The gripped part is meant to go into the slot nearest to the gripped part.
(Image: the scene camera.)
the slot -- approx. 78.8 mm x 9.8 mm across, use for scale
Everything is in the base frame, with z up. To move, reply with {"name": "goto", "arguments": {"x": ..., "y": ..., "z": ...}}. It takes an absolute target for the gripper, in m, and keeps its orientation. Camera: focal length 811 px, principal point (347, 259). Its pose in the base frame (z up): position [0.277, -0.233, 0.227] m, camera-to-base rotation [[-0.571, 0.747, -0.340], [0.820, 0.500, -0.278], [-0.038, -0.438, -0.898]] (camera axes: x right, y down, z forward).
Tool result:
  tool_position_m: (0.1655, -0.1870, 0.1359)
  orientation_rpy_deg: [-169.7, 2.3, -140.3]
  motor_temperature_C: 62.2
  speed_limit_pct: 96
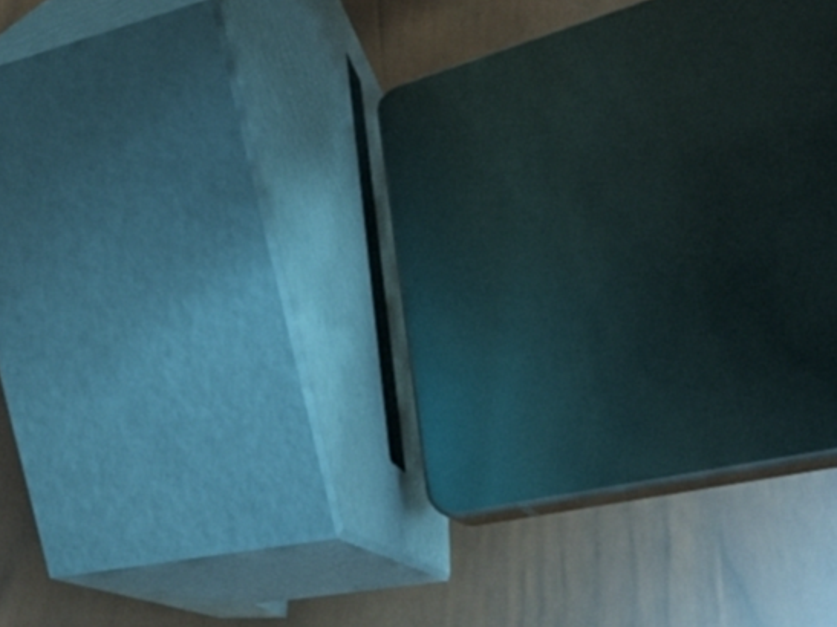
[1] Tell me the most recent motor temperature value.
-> 62.2 C

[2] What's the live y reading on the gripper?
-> -0.1870
